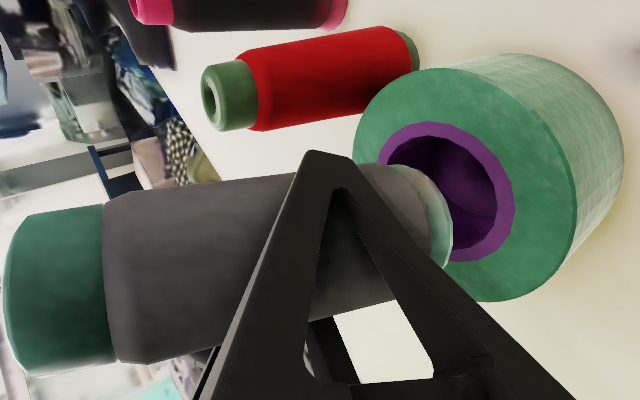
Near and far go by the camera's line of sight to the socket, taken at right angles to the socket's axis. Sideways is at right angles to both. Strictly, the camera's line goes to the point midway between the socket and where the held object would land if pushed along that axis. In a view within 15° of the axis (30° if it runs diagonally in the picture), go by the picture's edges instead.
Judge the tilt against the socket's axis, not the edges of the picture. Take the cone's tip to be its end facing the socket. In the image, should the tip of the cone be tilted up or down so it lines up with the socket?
up
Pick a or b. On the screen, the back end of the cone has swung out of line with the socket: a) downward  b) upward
b
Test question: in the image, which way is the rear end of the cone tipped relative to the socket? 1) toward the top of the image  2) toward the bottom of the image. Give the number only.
1
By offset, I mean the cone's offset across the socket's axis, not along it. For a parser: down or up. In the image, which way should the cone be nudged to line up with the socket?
up
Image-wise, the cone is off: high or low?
Low
